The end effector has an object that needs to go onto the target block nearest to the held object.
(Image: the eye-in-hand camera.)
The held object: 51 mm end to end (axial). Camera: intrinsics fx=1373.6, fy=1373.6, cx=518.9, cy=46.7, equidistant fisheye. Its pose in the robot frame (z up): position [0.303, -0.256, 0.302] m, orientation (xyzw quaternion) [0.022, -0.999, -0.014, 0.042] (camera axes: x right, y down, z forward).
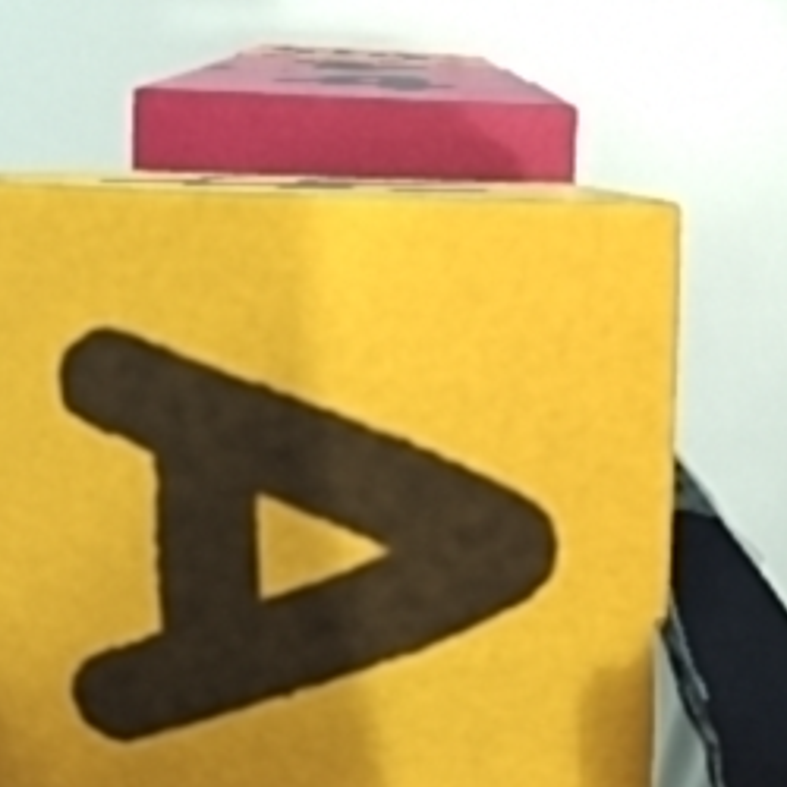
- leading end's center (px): (324, 431)

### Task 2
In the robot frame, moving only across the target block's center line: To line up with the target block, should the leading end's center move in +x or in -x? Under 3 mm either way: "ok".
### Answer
ok

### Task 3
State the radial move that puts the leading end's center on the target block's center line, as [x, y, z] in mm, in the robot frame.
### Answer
[-1.2, -5.6, 0.0]

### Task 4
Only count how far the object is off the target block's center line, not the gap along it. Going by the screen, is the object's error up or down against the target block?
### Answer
The error is down on the screen.

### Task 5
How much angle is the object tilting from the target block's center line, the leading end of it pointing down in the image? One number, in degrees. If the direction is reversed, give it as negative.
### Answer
+6.3

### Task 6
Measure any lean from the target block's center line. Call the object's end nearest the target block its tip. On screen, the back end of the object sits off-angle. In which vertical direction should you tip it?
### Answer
Down

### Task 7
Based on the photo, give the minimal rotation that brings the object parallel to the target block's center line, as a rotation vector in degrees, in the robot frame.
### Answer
[-6, -1, 0]

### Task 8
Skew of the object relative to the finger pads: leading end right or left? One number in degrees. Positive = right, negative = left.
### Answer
+0.4
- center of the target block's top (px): (347, 318)

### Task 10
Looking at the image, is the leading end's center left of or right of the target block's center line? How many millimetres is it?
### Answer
left, 1.4 mm
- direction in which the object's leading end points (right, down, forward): [-0.07, 0.08, 0.99]
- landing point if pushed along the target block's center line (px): (336, 365)

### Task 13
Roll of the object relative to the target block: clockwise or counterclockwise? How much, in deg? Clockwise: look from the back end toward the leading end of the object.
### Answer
counterclockwise, 0.8°
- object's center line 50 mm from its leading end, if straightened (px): (281, 672)

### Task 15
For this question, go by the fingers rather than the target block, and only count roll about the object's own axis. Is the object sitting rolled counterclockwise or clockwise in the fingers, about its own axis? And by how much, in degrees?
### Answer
counterclockwise, 0.4°
